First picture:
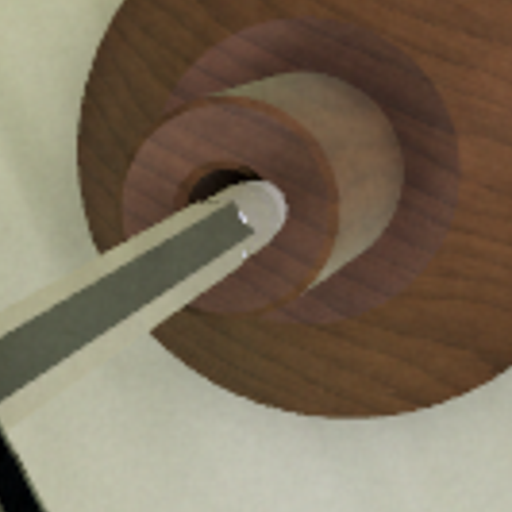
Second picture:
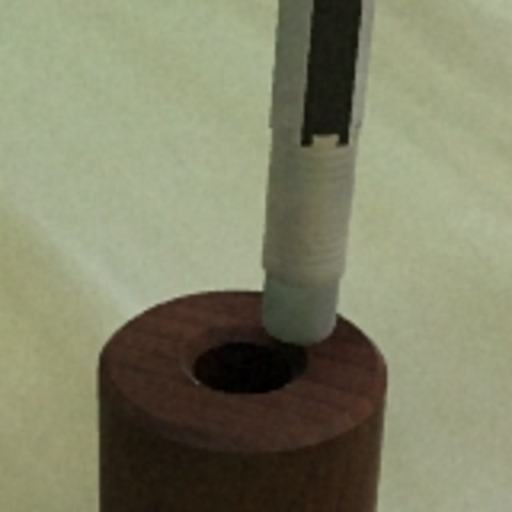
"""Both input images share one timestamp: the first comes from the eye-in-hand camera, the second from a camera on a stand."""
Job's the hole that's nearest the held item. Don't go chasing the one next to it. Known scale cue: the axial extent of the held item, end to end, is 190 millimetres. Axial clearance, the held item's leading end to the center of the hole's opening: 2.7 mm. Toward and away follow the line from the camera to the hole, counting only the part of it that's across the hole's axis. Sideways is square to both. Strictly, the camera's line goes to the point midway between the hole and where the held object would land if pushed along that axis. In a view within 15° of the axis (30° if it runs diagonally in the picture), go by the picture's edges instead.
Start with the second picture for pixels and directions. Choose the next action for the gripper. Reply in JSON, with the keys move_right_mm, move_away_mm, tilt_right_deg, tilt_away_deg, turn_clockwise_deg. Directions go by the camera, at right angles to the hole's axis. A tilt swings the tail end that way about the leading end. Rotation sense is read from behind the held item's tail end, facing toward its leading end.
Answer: {"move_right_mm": -4.7, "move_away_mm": -1.1, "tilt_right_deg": -2, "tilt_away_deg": 0, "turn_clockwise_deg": 0}
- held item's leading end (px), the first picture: (258, 208)
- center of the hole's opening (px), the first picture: (223, 209)
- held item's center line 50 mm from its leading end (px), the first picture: (138, 283)
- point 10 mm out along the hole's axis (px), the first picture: (199, 221)
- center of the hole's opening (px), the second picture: (243, 358)
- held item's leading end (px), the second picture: (297, 329)
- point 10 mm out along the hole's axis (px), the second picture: (247, 261)
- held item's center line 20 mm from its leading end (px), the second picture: (316, 126)
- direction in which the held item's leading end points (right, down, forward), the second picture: [-0.08, 0.85, 0.53]
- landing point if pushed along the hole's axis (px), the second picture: (296, 354)
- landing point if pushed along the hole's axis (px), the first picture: (264, 205)
